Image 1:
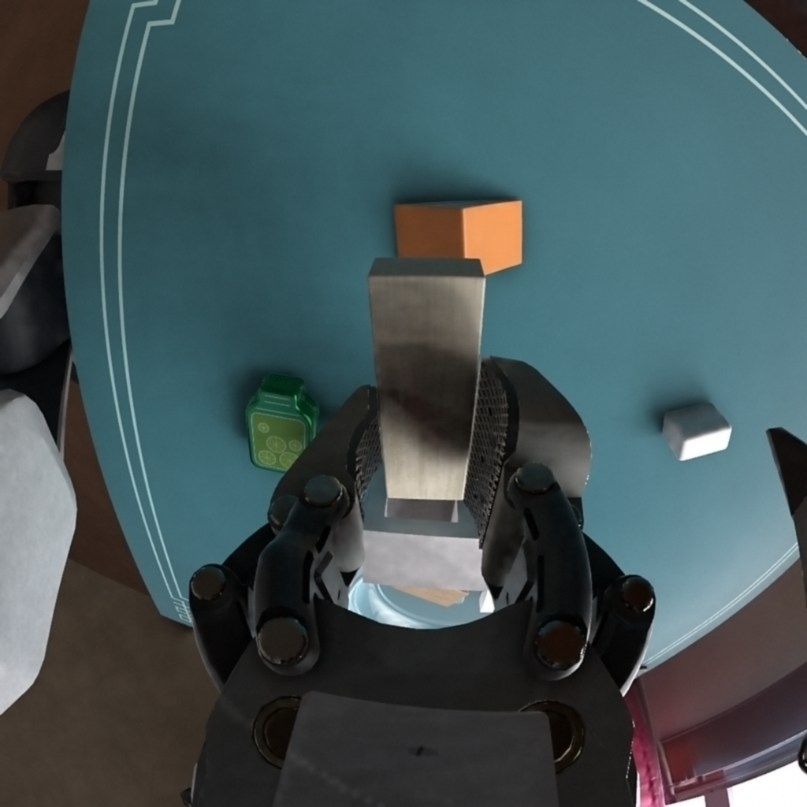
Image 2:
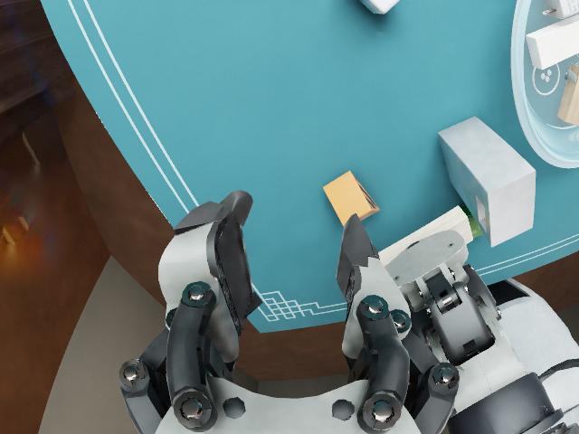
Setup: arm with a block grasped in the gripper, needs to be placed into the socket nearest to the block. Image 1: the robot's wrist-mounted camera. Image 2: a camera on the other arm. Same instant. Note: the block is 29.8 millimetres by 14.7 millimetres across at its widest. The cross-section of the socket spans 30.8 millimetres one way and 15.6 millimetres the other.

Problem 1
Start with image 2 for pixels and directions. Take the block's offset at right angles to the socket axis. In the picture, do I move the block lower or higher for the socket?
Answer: Move it higher in the picture.
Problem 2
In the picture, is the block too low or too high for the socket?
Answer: It's too low in the picture.
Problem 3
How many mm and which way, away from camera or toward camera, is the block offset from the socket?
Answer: 1.2 mm toward the camera.
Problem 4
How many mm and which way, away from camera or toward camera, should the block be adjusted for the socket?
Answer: 1.2 mm away from the camera.
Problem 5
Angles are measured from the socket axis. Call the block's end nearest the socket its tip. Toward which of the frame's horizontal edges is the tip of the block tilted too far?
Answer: Toward the top edge
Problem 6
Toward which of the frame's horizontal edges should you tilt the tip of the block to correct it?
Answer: Toward the bottom edge
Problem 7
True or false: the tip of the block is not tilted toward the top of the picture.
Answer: False
